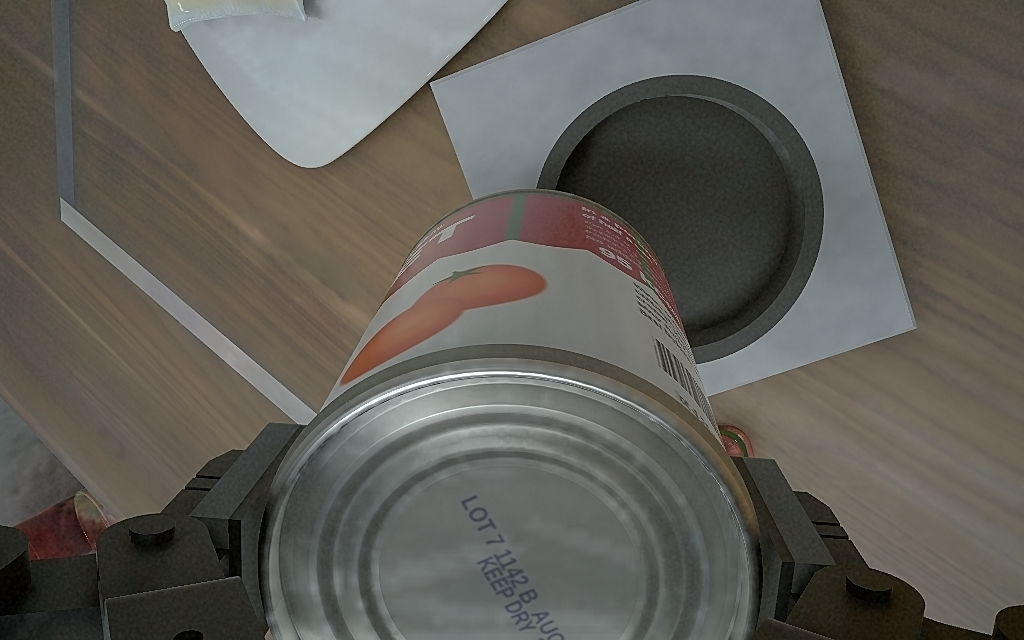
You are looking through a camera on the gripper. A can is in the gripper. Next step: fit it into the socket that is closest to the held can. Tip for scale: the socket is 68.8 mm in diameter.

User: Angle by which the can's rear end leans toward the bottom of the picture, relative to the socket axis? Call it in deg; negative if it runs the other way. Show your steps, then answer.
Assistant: Leading end at (531, 329)
50 mm back along its center line: (522, 424)
If it were straight, that would be at (517, 389)
The difference has a component of 36.1 px toward the bottom of the picture
At about 5.29 px/mm, that's 36.1 / 5.29 = 6.8 mm
Its rear end leans asin(6.8 / 50) = 8° that way, so its leading end points toward the top of the picture
Answer: 8
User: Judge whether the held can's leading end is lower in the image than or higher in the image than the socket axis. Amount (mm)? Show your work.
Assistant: Leading end at (531, 329), socket at (676, 224)
Gap along the axis ≈ 43.0 mm
Pushed straight in, it lands at (540, 296)
Its miss has a component of 73.1 px toward the bottom of the picture
Scale that way ≈ 3.62 px/mm
Offset = 73.1 / 3.62 = 20.2 mm
Answer: lower, 20.2 mm
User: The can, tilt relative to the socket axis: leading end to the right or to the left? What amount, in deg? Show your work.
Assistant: Leading end at (531, 329)
50 mm back along its center line: (522, 424)
If it were straight, that would be at (517, 389)
The difference has a component of 5.8 px to the right
At about 5.5 px/mm, that's 5.8 / 5.5 = 1.1 mm
Its rear end leans asin(1.1 / 50) = 1° that way, so its leading end points to the left
Answer: left, 1 degree
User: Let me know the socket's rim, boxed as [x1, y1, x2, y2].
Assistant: [551, 94, 805, 348]
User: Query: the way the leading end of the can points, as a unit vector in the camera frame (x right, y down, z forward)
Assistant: [0.05, -0.34, 0.94]
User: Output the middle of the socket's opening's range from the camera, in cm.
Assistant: 25.8 cm
